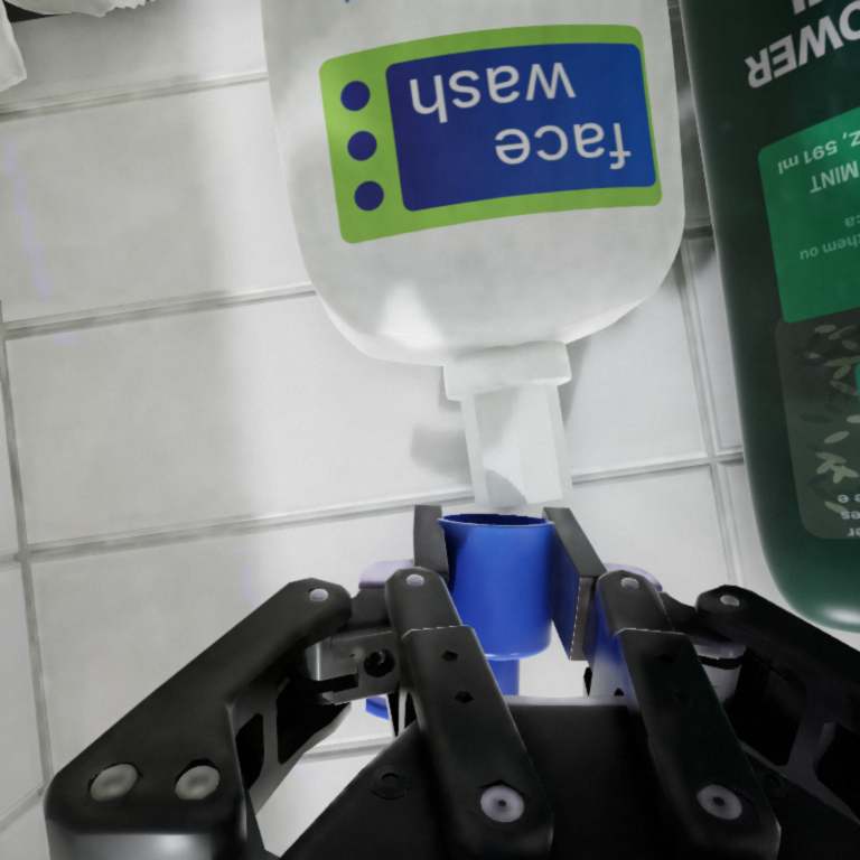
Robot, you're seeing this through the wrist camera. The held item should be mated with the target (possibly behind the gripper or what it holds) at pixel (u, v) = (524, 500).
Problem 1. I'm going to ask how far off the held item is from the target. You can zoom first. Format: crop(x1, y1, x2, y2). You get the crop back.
crop(360, 420, 650, 710)
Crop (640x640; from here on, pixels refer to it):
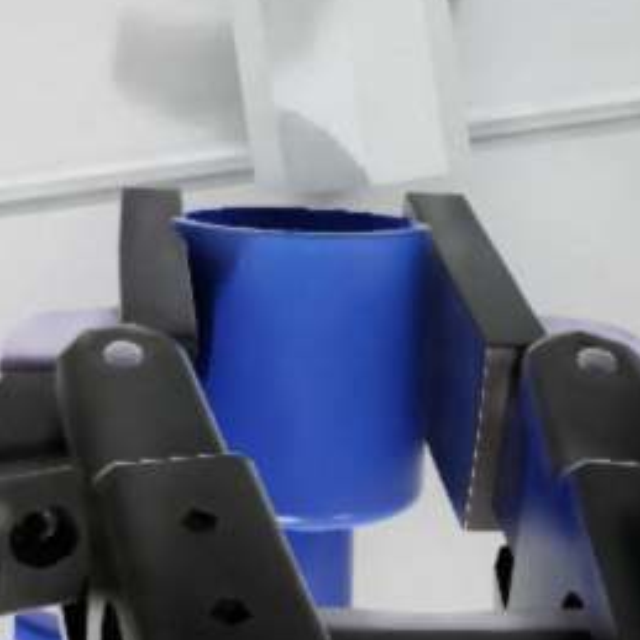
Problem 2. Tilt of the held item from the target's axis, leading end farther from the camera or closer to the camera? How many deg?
0°
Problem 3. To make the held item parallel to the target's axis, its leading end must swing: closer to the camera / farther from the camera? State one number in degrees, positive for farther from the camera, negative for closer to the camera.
0
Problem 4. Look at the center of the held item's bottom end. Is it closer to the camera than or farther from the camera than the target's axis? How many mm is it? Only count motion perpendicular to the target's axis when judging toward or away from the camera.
Can't tell exactly from this view: probably between 13.0 mm closer and 3.0 mm farther. I'd look again from closer, or from another side.
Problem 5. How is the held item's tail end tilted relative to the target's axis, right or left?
Left
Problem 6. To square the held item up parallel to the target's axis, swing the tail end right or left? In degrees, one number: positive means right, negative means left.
10
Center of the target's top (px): (364, 178)
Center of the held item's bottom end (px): (298, 218)
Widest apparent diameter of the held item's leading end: 262 px
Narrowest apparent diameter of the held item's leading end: 28 px
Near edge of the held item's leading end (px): (297, 233)
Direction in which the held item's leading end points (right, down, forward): [0.02, -1.00, 0.03]
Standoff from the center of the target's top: 3.3 mm
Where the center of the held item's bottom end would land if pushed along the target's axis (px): (294, 190)
